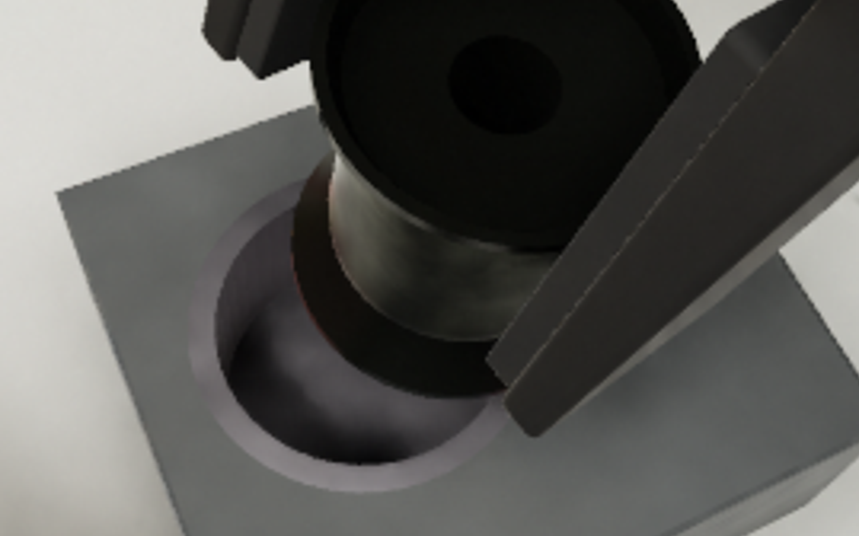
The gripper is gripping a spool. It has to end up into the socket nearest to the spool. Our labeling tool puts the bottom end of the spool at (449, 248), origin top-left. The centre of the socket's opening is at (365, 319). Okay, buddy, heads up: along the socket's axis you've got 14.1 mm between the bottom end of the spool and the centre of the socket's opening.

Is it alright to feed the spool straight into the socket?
Not yet. Swing the spool's upper end 4° left, pivoting on its lower end. Shift the spool 7.6 mm left and 2.5 mm towards the camera. Then push it straight in.
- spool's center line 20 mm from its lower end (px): (482, 151)
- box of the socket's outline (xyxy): [215, 190, 513, 465]
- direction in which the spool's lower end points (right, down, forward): [-0.18, 0.49, 0.85]
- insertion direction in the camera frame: [-0.11, 0.52, 0.85]
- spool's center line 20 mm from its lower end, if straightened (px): (468, 145)
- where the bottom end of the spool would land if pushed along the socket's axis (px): (438, 307)
